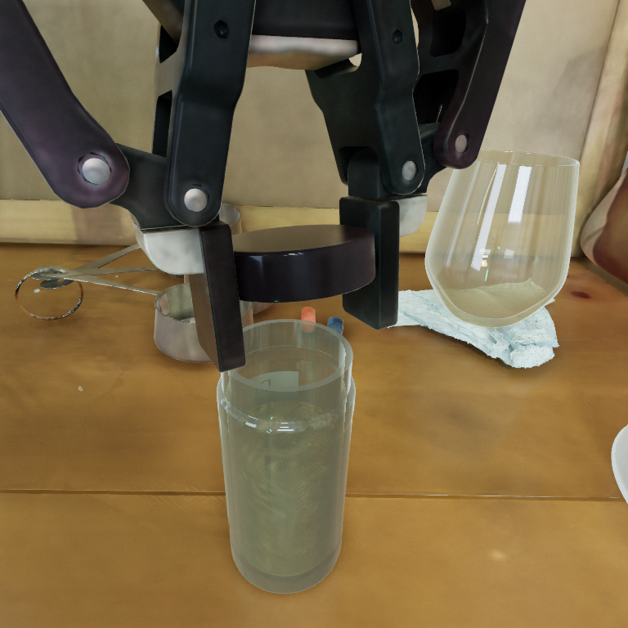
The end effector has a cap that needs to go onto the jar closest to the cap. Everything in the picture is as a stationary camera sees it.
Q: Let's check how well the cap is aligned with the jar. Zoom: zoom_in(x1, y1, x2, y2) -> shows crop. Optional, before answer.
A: zoom_in(160, 210, 400, 450)
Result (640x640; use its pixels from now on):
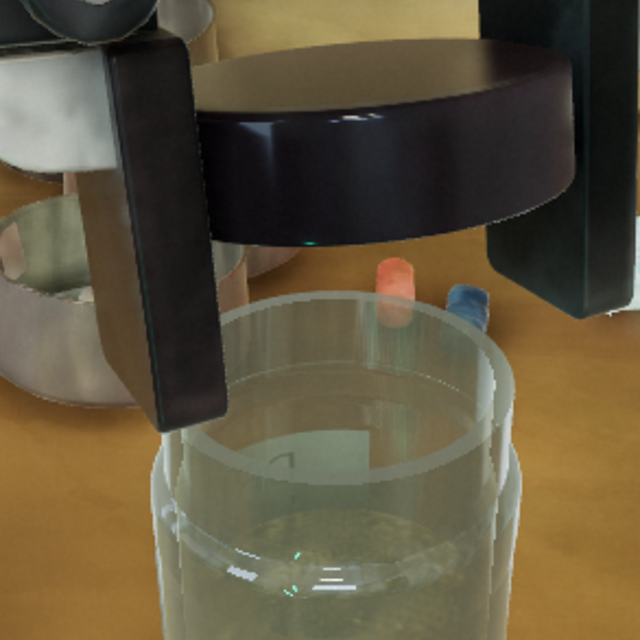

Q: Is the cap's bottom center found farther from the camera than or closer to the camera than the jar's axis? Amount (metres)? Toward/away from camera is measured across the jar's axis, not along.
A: farther, 0.0060 m

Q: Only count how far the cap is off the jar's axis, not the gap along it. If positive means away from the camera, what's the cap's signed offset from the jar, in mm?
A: +6.0 mm

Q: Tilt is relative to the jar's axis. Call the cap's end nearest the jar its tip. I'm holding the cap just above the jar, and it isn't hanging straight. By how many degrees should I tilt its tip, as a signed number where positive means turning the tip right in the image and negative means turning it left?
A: -5.5°

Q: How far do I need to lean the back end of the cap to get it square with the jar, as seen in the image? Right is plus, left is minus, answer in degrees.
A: 5.5°

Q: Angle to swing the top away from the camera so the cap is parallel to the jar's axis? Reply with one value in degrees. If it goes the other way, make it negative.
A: -9.1

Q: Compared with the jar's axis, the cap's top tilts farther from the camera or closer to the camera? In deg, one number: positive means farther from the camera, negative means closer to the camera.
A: 9.1

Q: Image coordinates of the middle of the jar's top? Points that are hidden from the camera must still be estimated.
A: [337, 374]

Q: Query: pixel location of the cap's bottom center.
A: [364, 183]

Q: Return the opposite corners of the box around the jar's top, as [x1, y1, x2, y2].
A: [157, 290, 515, 485]

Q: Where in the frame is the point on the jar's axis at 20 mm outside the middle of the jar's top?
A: [337, 207]

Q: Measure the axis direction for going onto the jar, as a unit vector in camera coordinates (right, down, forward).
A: [-0.03, 0.88, 0.47]

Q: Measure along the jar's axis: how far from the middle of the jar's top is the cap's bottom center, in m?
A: 0.0200 m

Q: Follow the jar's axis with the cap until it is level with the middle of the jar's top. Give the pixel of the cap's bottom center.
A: [362, 346]
